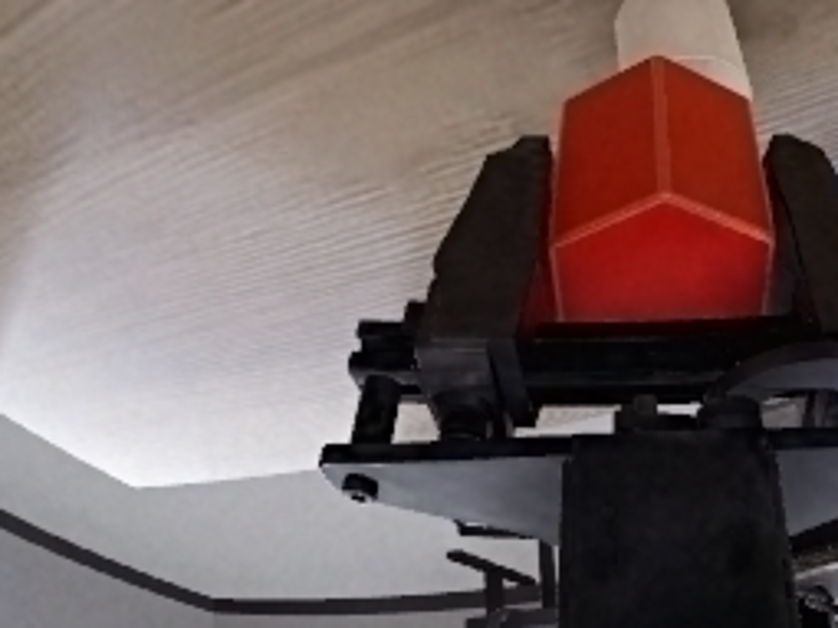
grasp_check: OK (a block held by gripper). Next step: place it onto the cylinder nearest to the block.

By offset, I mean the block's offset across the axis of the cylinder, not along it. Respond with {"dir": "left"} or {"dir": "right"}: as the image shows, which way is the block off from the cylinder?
{"dir": "left"}

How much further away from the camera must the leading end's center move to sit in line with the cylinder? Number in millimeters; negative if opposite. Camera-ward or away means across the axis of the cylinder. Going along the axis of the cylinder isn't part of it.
+2.5

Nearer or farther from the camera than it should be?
nearer

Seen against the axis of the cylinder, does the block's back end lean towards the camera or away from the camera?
Towards

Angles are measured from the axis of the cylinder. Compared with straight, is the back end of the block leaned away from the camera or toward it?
Toward the camera

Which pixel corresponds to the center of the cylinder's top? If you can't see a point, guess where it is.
(689,106)

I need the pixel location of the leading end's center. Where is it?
(656,139)

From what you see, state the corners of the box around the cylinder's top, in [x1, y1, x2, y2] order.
[624, 57, 752, 149]

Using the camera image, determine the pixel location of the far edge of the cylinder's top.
(695,148)

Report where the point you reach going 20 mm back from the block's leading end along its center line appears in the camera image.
(659,206)

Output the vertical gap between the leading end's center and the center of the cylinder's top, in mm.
10.5

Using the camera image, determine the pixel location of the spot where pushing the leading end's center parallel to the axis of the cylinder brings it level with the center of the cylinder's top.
(651,104)
